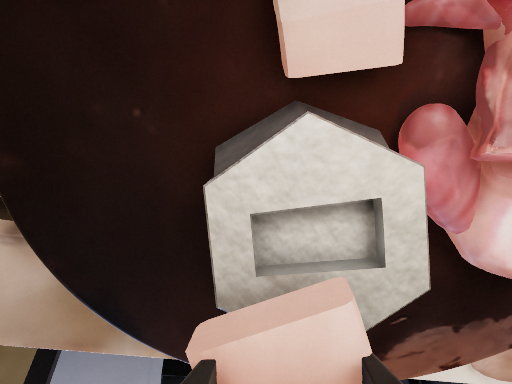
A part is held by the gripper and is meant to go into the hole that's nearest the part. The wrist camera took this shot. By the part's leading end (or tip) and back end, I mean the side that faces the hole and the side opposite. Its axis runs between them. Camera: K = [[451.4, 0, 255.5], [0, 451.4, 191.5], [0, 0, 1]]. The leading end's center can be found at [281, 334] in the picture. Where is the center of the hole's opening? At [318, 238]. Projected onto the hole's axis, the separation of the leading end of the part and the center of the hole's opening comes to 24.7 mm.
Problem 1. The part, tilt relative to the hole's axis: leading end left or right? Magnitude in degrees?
Right, 1 degree
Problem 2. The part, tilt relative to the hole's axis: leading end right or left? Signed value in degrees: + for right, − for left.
1
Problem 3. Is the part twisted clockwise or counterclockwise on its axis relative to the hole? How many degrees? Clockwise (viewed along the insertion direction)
Counterclockwise, 13 degrees
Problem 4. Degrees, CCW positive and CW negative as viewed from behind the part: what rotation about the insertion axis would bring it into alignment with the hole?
-13°
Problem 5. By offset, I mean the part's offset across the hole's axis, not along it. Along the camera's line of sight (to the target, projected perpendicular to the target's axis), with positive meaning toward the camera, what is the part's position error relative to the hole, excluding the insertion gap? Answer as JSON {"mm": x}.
{"mm": -15.7}
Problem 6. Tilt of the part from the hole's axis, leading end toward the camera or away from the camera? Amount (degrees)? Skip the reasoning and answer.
Away, 1 degree
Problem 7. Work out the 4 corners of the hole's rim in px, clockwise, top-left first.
[249, 209], [382, 197], [386, 267], [256, 278]
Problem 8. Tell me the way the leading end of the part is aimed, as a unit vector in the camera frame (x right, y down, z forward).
[0.05, -0.11, 0.99]
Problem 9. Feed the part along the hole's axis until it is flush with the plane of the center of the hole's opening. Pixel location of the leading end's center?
[278, 299]
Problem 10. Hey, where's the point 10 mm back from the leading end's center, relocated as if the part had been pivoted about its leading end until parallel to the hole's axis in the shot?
[283, 353]
